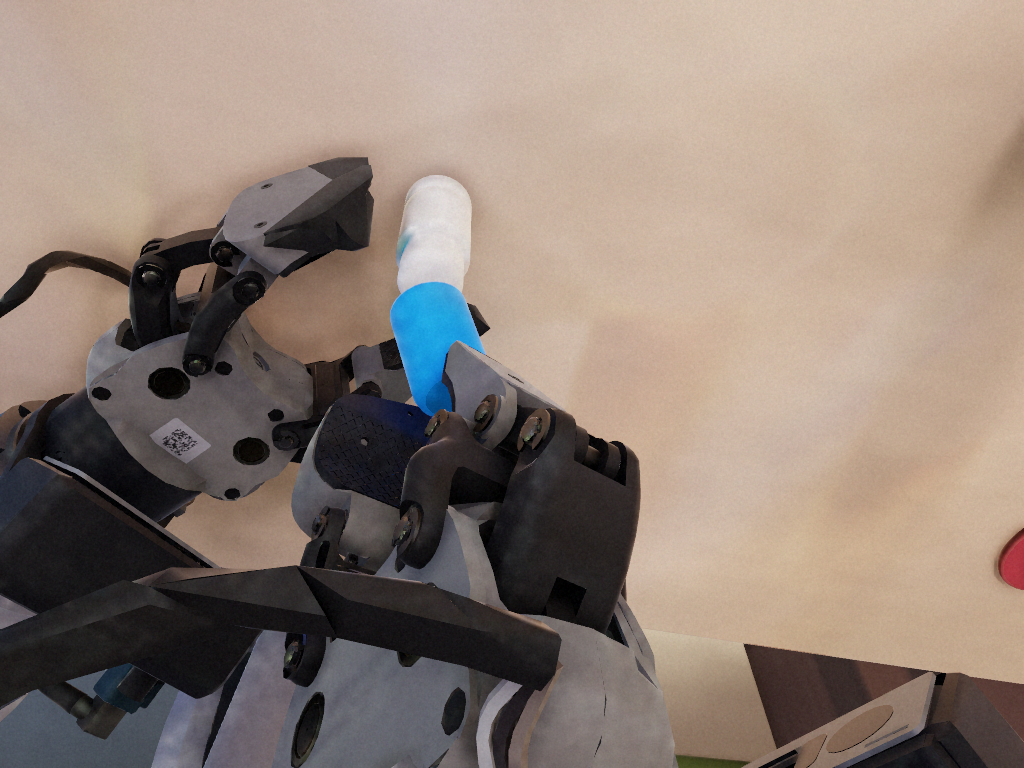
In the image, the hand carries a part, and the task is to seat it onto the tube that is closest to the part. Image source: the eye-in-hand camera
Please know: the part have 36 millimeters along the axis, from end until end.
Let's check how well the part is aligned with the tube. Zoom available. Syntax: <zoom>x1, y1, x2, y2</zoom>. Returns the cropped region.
<zoom>360, 230, 510, 380</zoom>
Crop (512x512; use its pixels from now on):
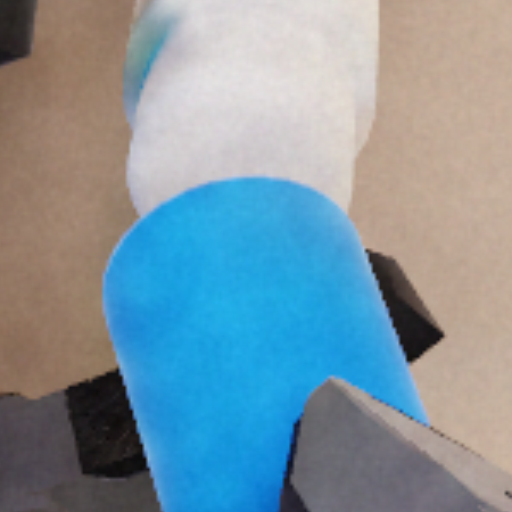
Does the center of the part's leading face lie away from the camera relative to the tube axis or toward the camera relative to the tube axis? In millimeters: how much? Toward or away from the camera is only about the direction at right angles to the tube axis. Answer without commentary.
1.7 mm away
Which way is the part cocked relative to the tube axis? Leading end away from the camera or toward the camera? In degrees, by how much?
8° toward
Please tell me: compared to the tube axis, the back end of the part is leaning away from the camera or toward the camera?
away
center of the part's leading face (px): [233, 277]
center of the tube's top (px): [239, 185]
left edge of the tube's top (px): [125, 171]
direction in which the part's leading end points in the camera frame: [-0.30, -0.73, 0.61]
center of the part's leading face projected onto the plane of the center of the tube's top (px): [241, 200]
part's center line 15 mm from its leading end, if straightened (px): [223, 372]
